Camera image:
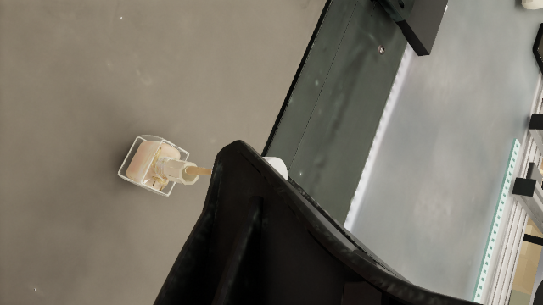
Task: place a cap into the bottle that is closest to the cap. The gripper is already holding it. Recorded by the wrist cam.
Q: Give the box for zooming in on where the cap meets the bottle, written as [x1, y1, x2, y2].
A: [140, 110, 240, 210]
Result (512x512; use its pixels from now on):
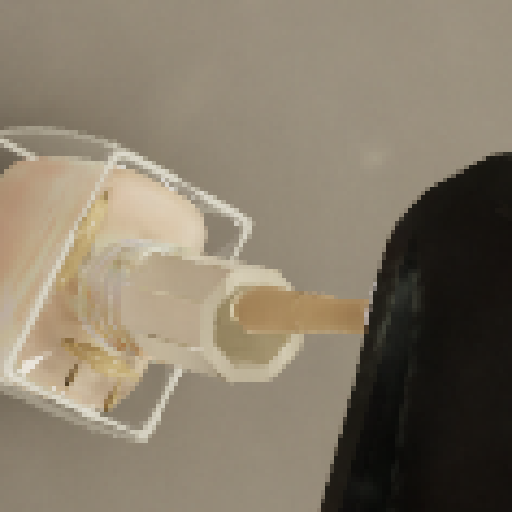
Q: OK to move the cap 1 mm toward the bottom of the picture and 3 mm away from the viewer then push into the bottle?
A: Not yet. Tilt the cap's back end 5.5 degrees toward the bottom of the picture and 7.5 degrees toward the viewer, pivoting on its leading end. Then make that move, and slide it straight in.
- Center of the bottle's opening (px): [252, 325]
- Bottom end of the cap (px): [238, 307]
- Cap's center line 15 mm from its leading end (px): [342, 315]
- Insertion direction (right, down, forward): [-0.64, -0.08, 0.77]
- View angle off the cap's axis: 35.8 degrees
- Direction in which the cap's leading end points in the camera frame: [-0.75, -0.02, 0.66]
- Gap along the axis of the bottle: 2 mm
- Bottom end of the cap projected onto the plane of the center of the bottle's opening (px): [228, 304]
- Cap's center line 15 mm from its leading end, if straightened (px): [320, 327]
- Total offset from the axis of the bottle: 3 mm
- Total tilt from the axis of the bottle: 9.3 degrees
